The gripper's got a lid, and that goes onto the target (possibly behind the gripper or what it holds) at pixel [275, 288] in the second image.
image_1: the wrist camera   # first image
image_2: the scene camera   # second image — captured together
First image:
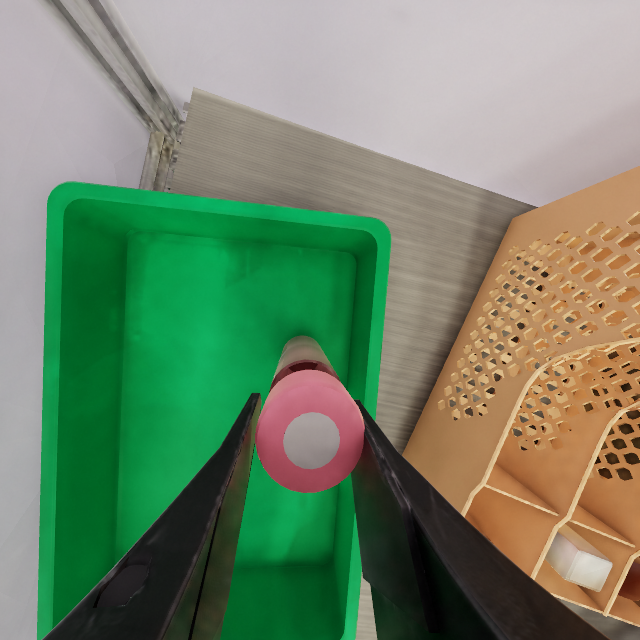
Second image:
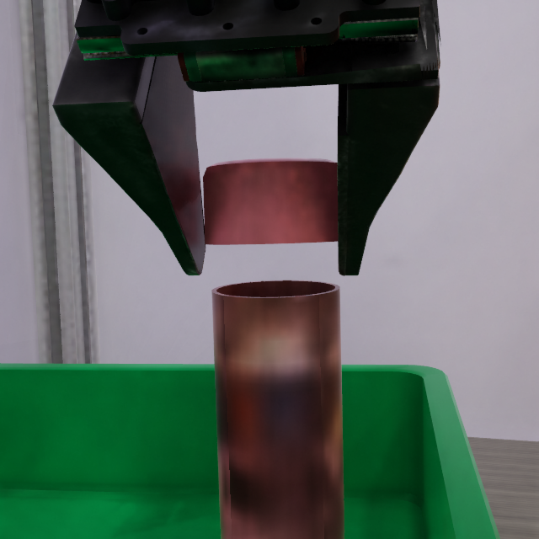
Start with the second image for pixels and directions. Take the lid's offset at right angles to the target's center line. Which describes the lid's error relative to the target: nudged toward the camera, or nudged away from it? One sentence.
It's nudged toward the camera.
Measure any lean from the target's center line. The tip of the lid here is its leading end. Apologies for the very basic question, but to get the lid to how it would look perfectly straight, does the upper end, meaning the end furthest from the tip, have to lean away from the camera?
No
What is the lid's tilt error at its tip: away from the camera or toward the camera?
The tip is off by 3.3° toward the camera.
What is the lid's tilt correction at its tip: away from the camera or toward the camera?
The tip needs 3.3° away from the camera.
